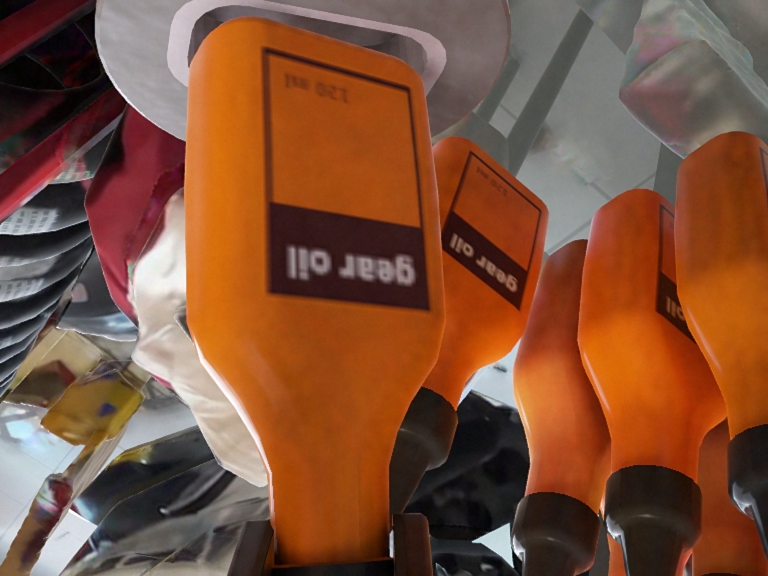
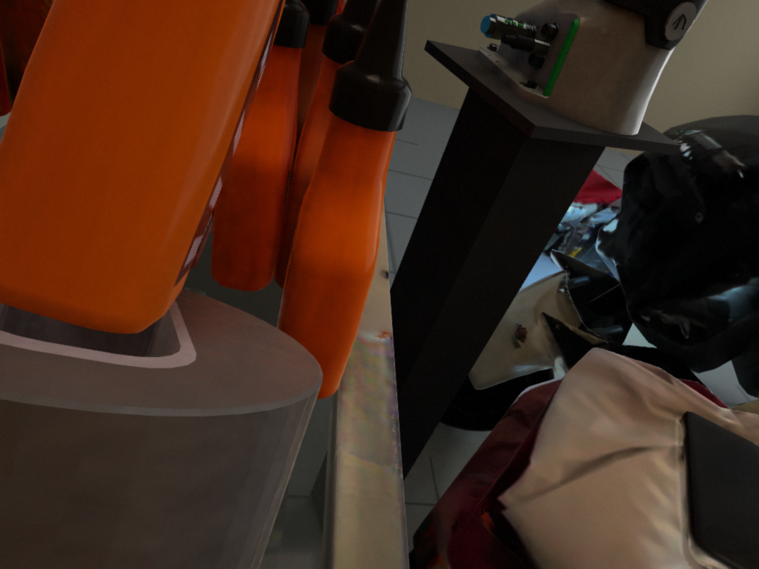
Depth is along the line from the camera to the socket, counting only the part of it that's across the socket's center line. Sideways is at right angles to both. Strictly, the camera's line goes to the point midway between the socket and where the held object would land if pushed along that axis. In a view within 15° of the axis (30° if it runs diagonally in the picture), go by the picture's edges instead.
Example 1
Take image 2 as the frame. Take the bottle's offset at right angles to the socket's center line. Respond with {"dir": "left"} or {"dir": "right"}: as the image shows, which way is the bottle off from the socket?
{"dir": "left"}
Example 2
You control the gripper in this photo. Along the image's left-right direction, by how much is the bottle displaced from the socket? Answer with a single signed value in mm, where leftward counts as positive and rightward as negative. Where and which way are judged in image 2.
+0.7 mm
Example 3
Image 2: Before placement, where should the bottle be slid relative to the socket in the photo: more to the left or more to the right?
It should be slid more to the right.
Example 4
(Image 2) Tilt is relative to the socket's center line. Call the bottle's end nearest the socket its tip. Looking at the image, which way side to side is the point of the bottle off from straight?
Left
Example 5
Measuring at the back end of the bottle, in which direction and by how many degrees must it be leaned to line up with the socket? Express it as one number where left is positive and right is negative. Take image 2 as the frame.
+3°
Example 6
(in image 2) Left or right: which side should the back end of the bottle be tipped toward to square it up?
Left
